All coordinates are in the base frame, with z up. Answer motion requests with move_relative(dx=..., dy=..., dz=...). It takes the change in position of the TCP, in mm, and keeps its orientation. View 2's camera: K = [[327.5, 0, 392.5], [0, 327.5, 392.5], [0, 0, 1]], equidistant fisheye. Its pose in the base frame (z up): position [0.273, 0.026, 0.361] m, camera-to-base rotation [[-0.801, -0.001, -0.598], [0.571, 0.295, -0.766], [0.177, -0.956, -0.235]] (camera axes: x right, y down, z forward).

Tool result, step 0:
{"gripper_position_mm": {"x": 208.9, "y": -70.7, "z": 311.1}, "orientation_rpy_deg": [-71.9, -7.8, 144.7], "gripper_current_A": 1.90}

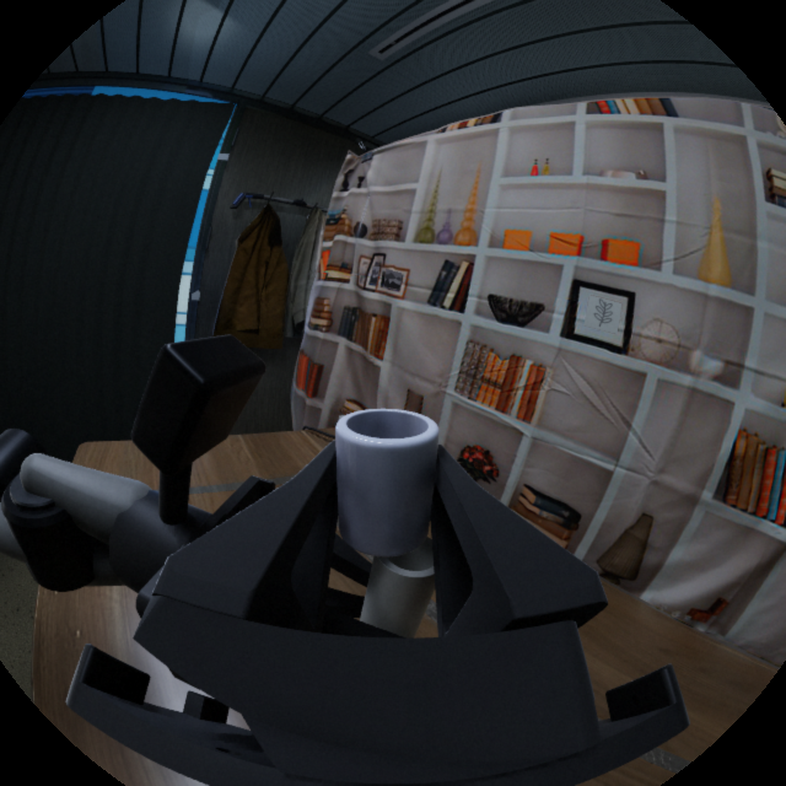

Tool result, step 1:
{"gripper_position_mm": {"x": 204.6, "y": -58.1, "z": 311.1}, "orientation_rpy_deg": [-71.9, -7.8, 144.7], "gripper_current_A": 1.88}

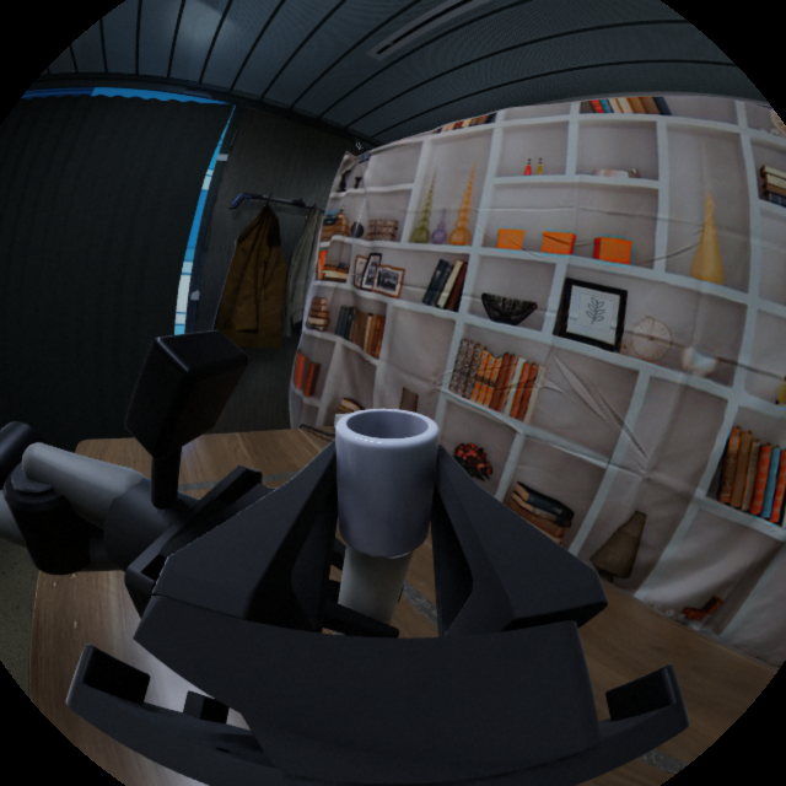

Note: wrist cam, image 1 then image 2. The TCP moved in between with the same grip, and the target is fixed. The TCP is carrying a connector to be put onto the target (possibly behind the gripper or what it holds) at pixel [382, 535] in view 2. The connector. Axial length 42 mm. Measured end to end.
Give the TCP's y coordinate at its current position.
-58.1 mm
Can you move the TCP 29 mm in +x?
move_relative(dx=29.0, dy=0.0, dz=0.0)
